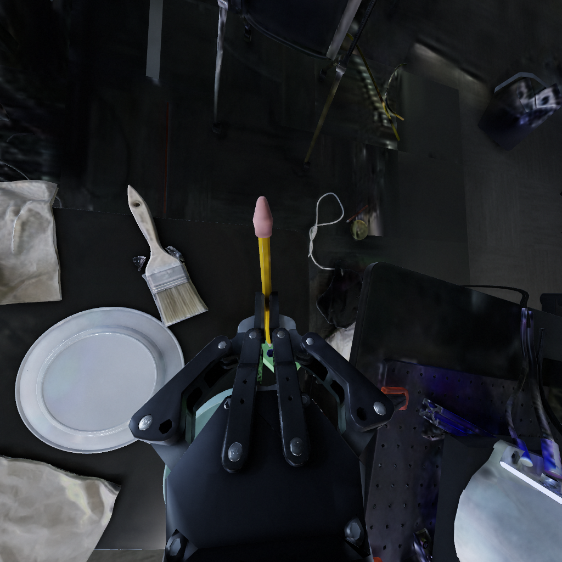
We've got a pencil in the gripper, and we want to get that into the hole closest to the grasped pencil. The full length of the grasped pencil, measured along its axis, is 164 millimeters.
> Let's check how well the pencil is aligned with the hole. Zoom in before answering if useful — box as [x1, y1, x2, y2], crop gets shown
[220, 310, 320, 410]
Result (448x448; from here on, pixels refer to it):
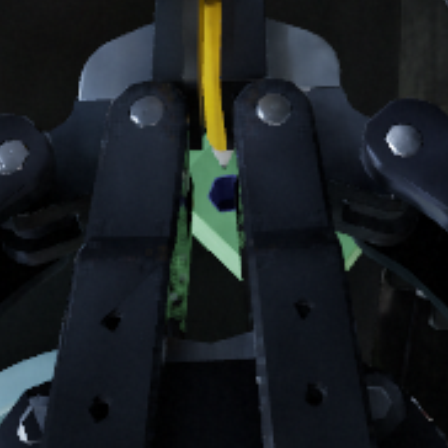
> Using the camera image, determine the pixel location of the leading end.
[224, 168]
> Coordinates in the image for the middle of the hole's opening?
[227, 193]
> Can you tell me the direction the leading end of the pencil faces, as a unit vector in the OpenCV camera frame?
[-0.01, 0.75, 0.66]
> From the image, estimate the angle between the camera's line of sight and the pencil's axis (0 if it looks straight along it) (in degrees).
30
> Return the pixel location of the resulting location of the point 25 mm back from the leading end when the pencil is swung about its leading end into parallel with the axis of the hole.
[221, 136]
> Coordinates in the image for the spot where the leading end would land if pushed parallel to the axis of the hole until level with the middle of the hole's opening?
[227, 193]
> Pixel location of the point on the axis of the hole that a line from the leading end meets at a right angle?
[224, 168]
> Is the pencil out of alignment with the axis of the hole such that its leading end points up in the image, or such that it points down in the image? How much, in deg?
14° down
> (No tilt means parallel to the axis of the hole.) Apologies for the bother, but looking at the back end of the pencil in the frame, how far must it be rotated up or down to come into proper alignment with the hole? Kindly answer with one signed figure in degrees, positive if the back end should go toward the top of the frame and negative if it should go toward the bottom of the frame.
-14°
